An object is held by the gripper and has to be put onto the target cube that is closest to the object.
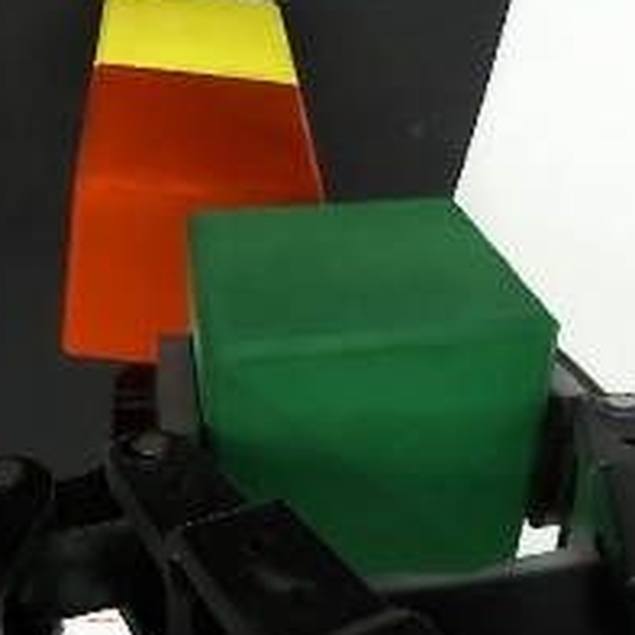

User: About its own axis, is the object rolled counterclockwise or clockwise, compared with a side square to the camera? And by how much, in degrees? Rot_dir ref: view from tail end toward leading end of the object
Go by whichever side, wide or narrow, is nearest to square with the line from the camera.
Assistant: 20° clockwise

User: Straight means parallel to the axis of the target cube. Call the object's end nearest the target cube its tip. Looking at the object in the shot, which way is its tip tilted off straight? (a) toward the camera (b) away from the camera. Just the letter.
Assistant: b

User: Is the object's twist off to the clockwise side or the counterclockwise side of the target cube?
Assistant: counterclockwise

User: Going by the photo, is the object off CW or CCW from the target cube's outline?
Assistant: It's off 9° CCW.

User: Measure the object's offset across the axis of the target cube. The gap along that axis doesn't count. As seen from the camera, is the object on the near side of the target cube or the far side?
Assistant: near

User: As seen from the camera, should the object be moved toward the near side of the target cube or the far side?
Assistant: far

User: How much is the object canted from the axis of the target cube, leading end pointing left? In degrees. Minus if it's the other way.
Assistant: +4

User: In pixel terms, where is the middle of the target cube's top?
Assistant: (186, 287)

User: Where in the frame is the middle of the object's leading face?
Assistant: (320, 323)

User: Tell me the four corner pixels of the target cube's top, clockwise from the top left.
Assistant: (78, 179), (325, 204), (277, 377), (63, 357)

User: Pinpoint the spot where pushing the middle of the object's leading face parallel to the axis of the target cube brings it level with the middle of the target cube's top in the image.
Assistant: (309, 257)

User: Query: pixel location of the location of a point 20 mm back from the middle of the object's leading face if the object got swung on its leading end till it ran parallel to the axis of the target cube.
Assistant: (333, 402)
